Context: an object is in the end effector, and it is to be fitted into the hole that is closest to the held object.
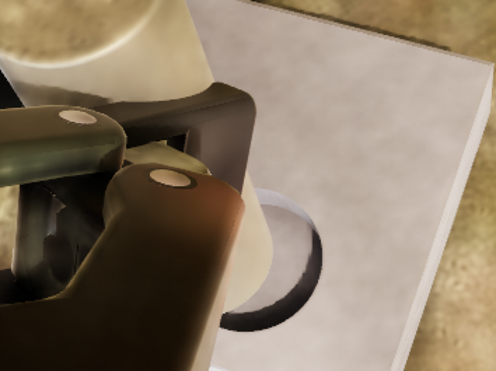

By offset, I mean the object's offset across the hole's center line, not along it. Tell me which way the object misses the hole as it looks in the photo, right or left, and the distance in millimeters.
Left, 7.7 millimeters

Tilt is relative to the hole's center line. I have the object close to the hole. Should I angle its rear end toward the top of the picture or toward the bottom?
Bottom

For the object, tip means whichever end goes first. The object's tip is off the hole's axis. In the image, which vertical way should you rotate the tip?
Up
